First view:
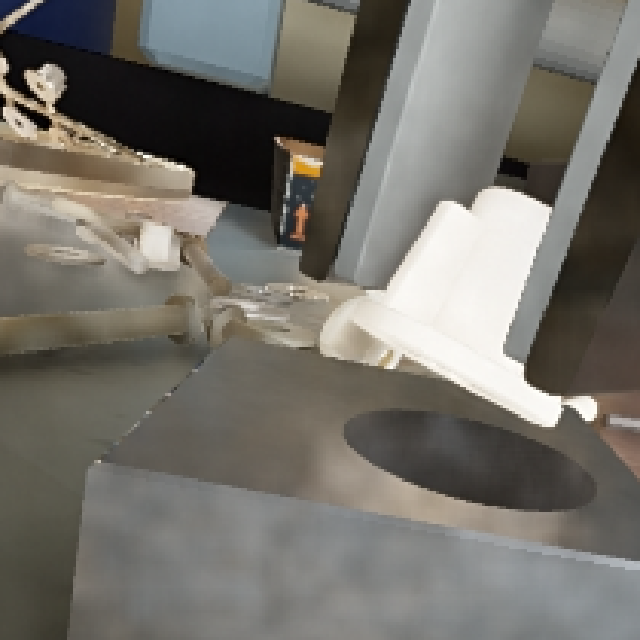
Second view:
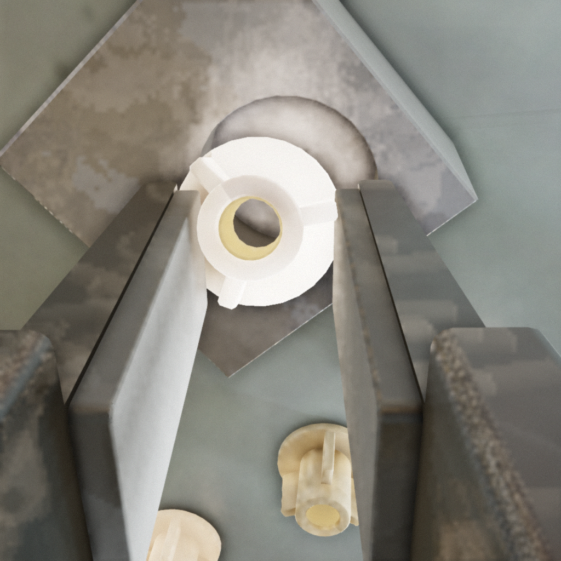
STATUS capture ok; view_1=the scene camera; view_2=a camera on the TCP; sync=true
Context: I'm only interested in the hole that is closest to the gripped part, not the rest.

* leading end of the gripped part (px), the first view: (449, 374)
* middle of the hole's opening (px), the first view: (470, 453)
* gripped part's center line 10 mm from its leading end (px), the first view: (495, 290)
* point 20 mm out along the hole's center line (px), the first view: (516, 270)
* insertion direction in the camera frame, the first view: [-0.22, 0.94, 0.25]
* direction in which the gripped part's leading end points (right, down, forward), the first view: [-0.48, 0.88, -0.01]
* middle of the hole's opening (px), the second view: (286, 186)
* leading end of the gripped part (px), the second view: (258, 222)
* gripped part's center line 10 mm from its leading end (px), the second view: (254, 225)
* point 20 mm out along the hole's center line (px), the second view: (271, 241)
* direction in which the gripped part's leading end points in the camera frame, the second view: [0.02, -0.13, 0.99]
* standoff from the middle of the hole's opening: 8.0 mm
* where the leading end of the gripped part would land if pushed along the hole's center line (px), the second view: (265, 201)
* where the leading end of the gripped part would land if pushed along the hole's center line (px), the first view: (432, 445)
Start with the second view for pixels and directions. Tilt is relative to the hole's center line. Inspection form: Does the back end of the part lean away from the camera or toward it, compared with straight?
The back end leans 20.9° toward the camera.
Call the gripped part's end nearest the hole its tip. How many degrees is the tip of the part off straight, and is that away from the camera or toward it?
20.9°, away from the camera
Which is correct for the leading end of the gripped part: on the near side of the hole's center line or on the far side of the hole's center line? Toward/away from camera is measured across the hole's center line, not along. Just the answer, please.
far side
